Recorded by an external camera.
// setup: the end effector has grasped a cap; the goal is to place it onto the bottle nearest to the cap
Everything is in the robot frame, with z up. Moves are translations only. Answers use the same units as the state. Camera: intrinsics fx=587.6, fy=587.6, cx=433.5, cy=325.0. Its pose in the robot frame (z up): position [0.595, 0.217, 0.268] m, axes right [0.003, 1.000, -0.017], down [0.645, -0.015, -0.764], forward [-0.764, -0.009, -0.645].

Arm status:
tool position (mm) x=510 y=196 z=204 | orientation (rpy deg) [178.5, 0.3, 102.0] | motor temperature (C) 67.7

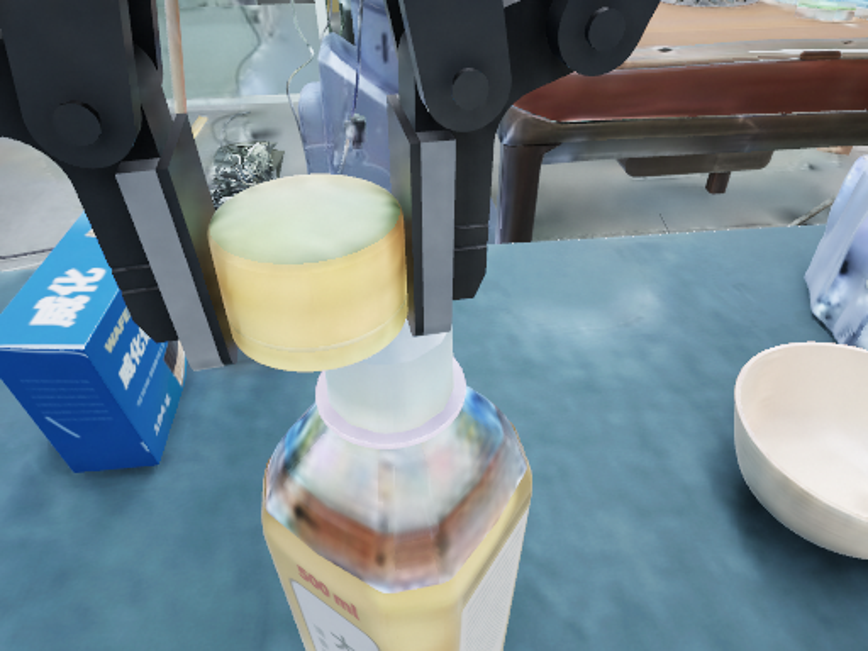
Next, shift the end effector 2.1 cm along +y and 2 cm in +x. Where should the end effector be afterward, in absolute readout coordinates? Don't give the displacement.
x=530 y=217 z=204
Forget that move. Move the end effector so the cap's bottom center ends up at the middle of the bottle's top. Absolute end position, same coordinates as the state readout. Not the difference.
x=501 y=207 z=195
